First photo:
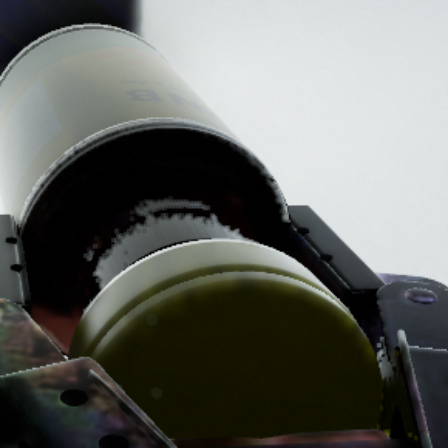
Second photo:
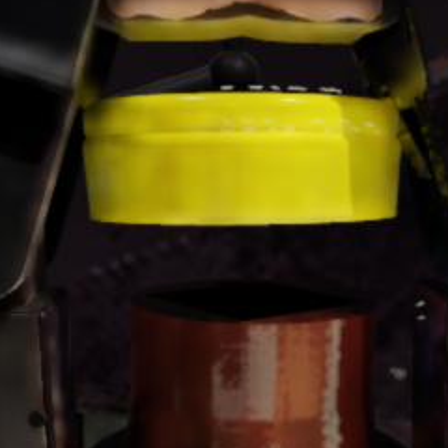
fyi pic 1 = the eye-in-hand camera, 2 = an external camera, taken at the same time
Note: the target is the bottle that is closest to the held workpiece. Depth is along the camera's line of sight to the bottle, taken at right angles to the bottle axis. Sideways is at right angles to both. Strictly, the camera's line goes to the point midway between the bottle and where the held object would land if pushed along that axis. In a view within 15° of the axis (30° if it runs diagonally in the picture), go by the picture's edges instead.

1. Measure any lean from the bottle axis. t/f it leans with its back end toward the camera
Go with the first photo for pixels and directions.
true
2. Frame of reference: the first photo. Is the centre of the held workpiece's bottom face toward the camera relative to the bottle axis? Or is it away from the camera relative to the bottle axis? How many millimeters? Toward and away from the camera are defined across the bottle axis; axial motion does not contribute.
1.7 mm toward
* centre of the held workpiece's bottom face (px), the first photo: (204, 366)
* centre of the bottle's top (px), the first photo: (192, 333)
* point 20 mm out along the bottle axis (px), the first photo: (232, 412)
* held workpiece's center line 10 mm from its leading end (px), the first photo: (223, 406)
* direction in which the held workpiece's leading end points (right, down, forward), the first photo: [-0.06, -0.39, 0.92]
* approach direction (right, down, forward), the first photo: [-0.09, -0.43, 0.90]
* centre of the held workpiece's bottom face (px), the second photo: (245, 215)
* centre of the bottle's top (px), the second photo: (254, 298)
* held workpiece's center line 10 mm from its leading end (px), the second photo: (243, 137)
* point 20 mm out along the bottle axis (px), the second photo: (256, 144)
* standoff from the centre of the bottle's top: 10.8 mm
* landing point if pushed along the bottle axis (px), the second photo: (244, 296)
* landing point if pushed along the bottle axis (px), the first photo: (184, 326)
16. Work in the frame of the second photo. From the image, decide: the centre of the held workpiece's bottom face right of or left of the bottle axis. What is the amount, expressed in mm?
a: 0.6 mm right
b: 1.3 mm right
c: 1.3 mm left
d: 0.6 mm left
c
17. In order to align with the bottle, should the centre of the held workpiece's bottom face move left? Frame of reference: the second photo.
no
